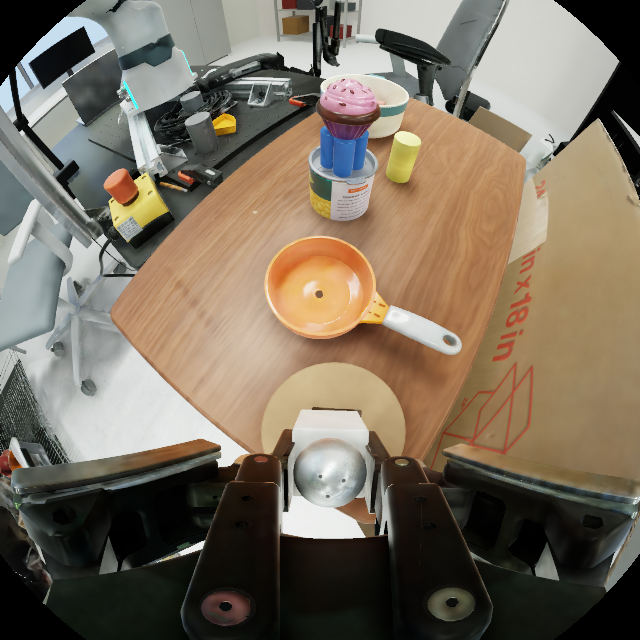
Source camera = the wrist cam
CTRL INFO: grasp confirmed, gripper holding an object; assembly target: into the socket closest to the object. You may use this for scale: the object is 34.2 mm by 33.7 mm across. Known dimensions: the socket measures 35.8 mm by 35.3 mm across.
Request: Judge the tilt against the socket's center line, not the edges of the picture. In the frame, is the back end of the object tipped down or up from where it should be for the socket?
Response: down
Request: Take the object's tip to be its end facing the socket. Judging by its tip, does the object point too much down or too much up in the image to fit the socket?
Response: up
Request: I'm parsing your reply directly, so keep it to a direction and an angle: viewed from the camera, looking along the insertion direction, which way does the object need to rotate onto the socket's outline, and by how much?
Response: clockwise 2°
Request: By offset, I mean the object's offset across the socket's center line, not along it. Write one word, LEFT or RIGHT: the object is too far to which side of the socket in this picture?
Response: LEFT
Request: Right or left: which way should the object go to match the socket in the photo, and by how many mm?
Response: Right, 4.8 mm
